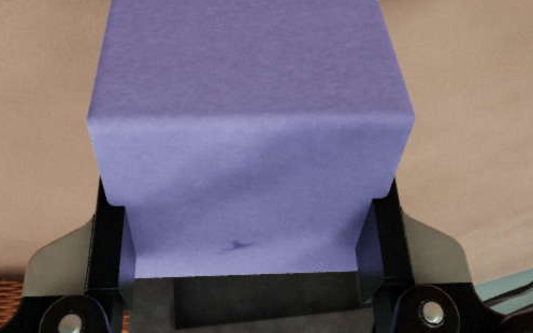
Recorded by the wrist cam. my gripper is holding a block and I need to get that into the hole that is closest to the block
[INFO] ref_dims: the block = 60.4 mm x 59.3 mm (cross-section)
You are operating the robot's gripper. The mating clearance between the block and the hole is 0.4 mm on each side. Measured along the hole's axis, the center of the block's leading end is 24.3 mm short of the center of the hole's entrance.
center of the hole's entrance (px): [262, 220]
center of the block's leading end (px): [242, 180]
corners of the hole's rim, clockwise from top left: [165, 145], [337, 131], [375, 307], [169, 330]
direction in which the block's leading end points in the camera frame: [-0.04, 0.70, 0.71]
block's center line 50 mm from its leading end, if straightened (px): [245, 87]
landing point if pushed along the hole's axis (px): [241, 210]
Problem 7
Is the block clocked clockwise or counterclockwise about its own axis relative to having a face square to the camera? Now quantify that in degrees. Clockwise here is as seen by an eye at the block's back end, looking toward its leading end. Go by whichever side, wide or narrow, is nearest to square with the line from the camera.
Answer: counterclockwise, 4 degrees
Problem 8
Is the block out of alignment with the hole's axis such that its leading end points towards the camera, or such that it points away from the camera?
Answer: towards
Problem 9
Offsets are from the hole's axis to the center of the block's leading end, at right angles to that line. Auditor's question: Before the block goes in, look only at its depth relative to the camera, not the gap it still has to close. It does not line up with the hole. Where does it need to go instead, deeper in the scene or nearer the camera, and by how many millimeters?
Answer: Nearer the camera, 2.8 mm
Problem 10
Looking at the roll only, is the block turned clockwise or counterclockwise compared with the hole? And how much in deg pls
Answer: clockwise, 4 degrees
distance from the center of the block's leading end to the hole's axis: 7.8 mm
